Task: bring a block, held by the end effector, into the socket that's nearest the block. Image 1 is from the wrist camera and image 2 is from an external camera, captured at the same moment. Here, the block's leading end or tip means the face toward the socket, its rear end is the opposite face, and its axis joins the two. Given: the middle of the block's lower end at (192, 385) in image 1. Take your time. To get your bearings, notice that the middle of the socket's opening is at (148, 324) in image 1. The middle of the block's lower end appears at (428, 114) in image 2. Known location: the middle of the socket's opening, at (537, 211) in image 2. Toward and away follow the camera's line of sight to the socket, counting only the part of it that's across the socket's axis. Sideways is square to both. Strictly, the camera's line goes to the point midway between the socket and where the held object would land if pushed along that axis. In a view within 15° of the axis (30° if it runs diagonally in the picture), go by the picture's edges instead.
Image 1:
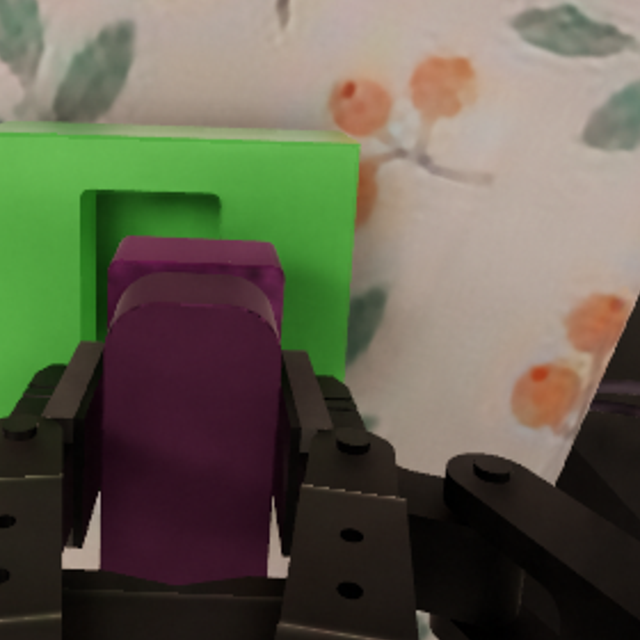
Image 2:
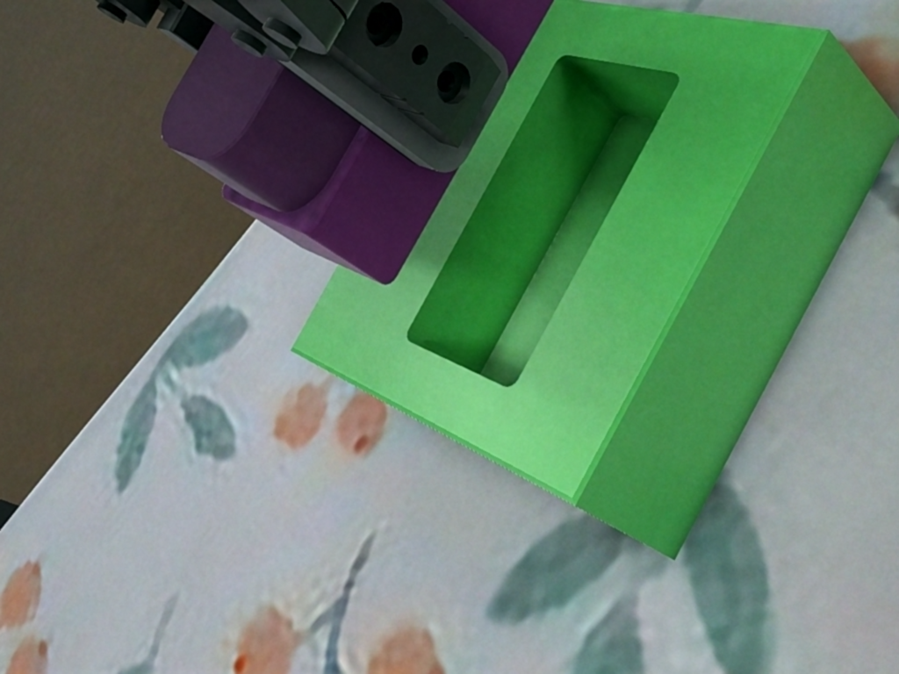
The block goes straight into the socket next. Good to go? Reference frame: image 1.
No. Shift the block 12 mm left and 3 mm toward the camera. Then push it straight in.
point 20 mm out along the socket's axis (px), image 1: (139, 355)
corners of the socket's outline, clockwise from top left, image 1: (79, 188), (221, 193), (212, 450), (80, 445)
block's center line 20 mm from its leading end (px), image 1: (190, 429)
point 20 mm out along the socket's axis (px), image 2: (471, 159)
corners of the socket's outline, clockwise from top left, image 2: (560, 53), (683, 74), (512, 390), (403, 338)
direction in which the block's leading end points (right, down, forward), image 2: [0.64, 0.41, 0.65]
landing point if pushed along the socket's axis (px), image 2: (509, 179)
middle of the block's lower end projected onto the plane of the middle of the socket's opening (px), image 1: (196, 343)
